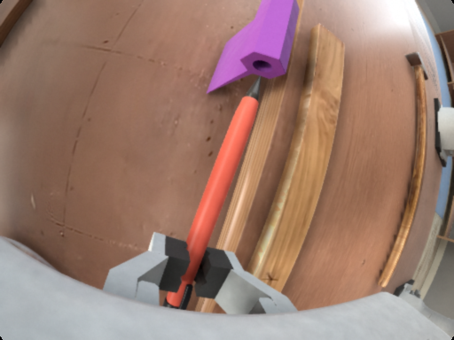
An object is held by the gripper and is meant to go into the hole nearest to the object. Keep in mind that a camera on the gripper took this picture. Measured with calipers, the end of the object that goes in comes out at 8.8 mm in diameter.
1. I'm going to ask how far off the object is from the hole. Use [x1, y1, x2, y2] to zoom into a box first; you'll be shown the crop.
[190, 40, 310, 160]
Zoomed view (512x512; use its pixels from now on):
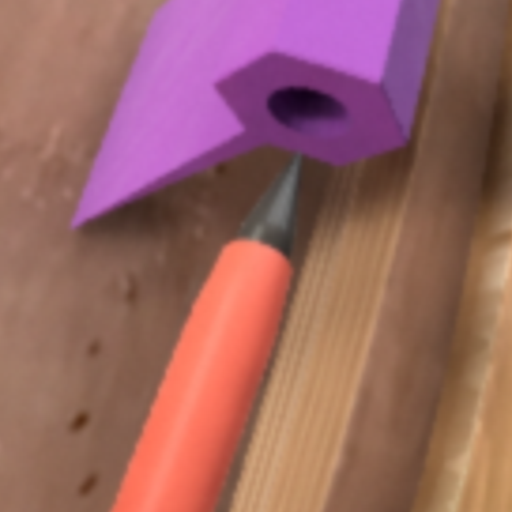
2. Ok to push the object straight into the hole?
No. Tilt the object's back end 4° right and 2° away from the camera, pivoting on its leading end. Then slide it straight in.
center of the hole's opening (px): (309, 113)
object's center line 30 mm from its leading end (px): (205, 400)
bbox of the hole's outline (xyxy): [266, 87, 352, 137]
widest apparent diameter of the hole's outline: 88 px
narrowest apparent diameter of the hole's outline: 45 px
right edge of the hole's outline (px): (352, 126)
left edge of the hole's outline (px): (266, 100)
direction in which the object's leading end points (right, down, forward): [0.35, -0.94, 0.04]
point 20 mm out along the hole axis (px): (263, 269)
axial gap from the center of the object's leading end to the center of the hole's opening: 5 mm
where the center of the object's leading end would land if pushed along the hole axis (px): (310, 115)
